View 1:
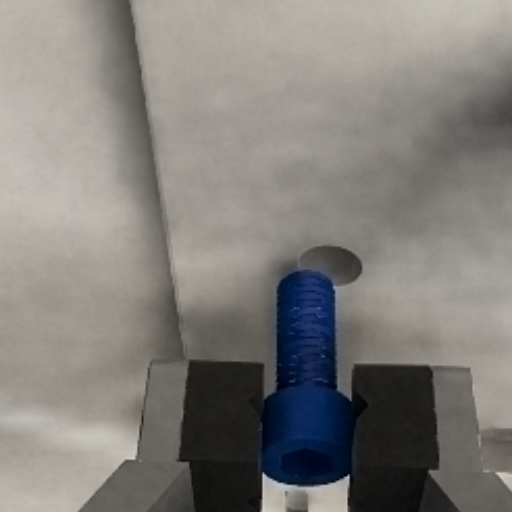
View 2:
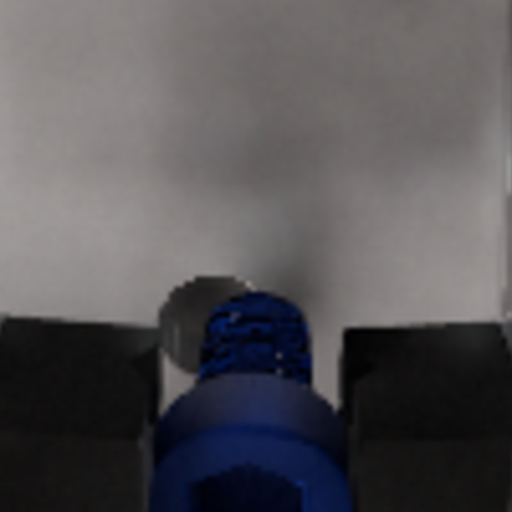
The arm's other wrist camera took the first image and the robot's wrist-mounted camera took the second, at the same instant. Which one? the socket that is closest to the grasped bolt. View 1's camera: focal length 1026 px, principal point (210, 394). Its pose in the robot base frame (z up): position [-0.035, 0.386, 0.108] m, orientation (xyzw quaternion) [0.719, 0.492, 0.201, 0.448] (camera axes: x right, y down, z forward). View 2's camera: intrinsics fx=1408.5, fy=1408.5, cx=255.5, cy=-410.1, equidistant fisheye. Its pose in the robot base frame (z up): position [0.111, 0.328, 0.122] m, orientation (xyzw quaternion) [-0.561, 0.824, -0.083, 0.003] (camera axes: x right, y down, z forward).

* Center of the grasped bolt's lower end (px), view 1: (306, 288)
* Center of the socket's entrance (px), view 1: (329, 267)
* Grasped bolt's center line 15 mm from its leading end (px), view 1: (306, 377)
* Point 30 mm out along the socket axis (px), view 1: (308, 452)
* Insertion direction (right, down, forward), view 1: [0.15, -0.84, 0.52]
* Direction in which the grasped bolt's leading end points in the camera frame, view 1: [0.05, -0.84, 0.54]
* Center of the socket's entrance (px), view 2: (215, 327)
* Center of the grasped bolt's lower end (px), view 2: (257, 335)
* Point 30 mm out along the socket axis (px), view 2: (246, 505)
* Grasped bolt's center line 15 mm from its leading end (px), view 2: (253, 419)
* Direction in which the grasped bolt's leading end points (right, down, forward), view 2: [0.02, 0.13, 0.99]
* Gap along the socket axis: 4 mm
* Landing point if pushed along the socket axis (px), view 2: (252, 319)
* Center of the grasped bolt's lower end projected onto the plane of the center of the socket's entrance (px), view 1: (308, 268)
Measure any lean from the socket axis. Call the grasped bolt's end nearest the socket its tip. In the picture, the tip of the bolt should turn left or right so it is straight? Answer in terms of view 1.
right
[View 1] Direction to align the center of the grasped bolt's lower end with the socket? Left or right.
Right
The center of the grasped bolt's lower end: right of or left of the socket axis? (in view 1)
Left
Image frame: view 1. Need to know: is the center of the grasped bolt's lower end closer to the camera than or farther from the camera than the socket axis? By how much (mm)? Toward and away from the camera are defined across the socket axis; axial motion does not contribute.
1 mm farther
